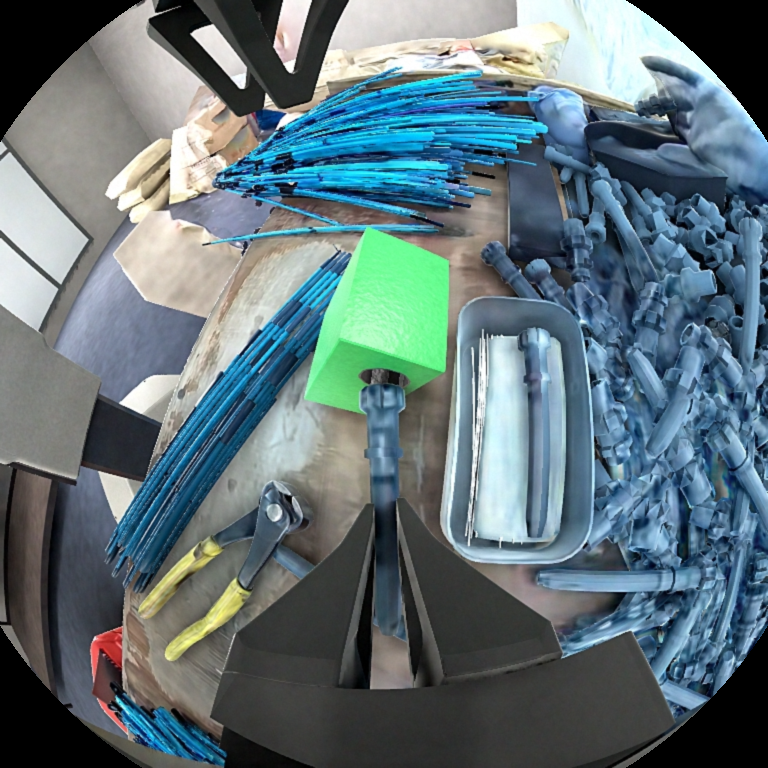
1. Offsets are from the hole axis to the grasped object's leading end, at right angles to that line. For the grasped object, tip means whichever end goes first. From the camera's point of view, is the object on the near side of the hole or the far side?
The far side.
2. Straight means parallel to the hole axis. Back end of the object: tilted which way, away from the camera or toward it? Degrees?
Away from the camera, 5°
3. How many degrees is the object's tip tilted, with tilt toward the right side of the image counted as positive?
-9°
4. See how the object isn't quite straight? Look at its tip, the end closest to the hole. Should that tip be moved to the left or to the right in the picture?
Right
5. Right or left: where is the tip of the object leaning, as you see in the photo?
left
